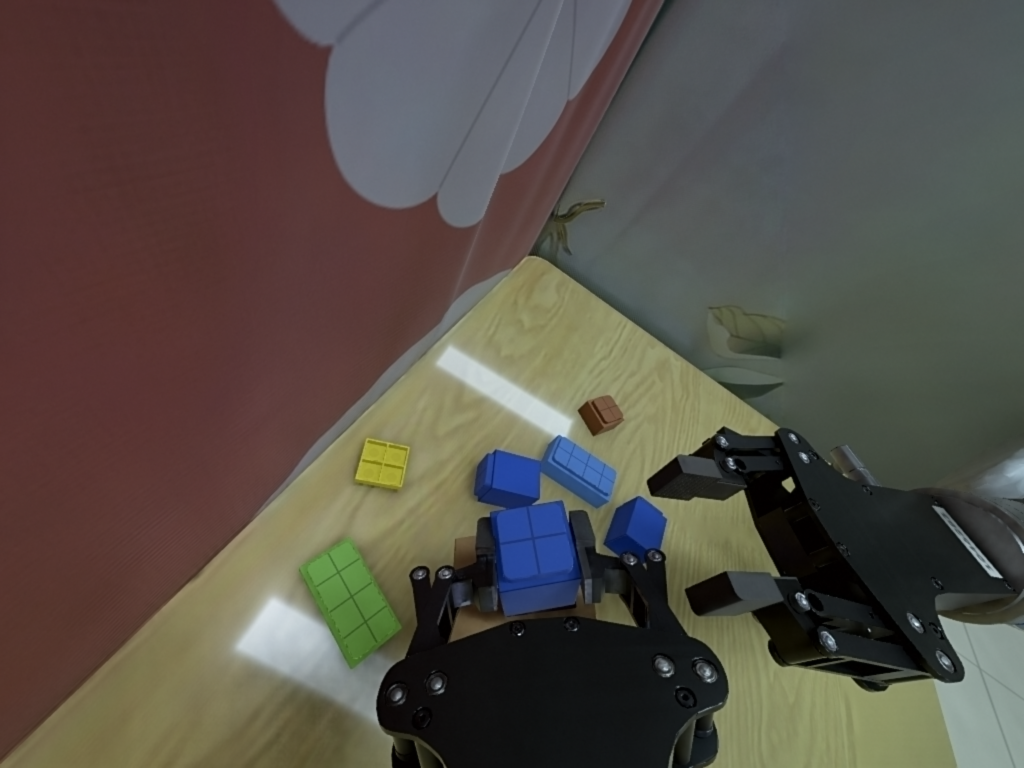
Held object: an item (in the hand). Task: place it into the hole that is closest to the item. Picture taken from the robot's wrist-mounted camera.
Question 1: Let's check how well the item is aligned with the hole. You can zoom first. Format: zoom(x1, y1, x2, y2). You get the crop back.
zoom(420, 460, 640, 680)
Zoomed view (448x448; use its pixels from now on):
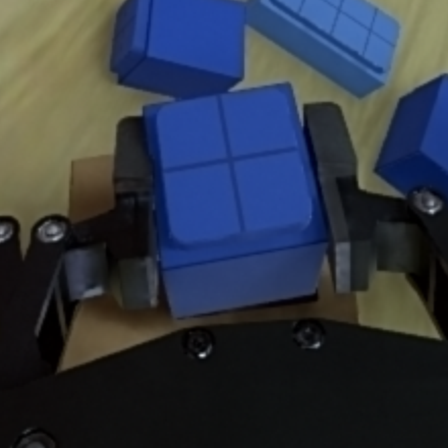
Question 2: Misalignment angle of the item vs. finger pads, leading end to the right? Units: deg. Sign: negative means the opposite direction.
0
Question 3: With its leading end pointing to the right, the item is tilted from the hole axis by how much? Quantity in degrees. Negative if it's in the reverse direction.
-6
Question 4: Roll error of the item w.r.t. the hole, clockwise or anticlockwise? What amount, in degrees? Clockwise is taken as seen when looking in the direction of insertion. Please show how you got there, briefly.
Across its leading end, its midline runs from (163, 241) to (299, 217)
Matched to the hole, that would run from (163, 235) to (300, 223)
So it's rolled about 5° anticlockwise
Answer: 5° anticlockwise
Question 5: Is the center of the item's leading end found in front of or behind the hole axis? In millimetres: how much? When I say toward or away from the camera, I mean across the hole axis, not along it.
4.2 mm in front
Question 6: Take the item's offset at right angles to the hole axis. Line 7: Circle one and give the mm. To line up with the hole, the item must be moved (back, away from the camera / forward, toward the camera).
Back, away from the camera, 4.2 mm
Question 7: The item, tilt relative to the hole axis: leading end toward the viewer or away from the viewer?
away
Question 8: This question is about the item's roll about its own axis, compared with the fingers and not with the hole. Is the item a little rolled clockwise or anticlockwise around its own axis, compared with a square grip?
anticlockwise
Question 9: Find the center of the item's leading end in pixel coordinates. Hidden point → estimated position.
(231, 229)
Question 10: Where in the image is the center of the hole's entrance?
(239, 236)
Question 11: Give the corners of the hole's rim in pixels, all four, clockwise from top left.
(169, 179), (296, 161), (319, 301), (175, 320)
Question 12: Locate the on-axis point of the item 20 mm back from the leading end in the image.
(231, 200)
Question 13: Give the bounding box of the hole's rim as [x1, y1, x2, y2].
[169, 161, 319, 320]
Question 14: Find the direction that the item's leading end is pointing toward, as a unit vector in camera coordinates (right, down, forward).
[0.05, 0.66, 0.75]
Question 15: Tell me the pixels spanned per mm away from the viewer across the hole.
4.1
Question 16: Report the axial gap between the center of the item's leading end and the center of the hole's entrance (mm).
14.2
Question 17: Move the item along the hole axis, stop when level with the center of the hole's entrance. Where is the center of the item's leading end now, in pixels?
(240, 254)
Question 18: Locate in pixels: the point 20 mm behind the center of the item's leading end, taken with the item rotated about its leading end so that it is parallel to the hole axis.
(217, 189)
